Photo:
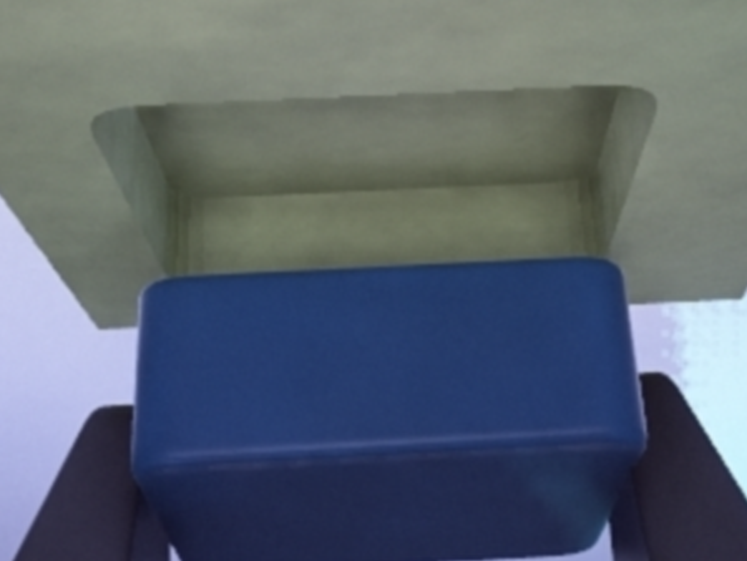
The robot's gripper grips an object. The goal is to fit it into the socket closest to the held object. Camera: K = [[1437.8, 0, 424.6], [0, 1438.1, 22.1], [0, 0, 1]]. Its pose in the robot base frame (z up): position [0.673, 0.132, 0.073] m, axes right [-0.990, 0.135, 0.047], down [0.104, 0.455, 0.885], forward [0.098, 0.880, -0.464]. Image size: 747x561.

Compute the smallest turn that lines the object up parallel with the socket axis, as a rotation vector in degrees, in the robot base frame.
[-5, 1, 0]

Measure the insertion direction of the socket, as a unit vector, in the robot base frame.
[0.00, 0.00, -1.00]

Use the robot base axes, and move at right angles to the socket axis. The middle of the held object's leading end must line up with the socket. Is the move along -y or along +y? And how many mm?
12.0 mm -y

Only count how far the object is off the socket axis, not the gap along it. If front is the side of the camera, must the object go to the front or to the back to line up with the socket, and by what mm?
To the front, 12.1 mm.

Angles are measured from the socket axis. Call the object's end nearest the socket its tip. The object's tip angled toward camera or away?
away

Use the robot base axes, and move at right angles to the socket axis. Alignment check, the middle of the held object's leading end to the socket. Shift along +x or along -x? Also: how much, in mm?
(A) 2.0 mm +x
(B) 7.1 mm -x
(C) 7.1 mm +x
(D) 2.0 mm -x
D

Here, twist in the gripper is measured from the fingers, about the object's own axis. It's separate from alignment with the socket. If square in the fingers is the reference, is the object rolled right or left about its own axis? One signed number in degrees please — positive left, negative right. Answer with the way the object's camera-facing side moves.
-1

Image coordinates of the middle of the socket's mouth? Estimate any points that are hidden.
[381, 199]

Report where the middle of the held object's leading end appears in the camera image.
[384, 348]

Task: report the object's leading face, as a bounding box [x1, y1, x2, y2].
[132, 250, 629, 425]

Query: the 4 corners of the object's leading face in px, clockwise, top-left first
[132, 274], [629, 250], [576, 405], [191, 425]

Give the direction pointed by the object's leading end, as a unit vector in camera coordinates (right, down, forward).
[-0.06, -0.84, 0.54]

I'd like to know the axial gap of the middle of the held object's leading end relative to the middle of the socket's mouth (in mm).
7.0

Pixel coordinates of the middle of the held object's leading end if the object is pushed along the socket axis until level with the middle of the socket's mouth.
[381, 257]
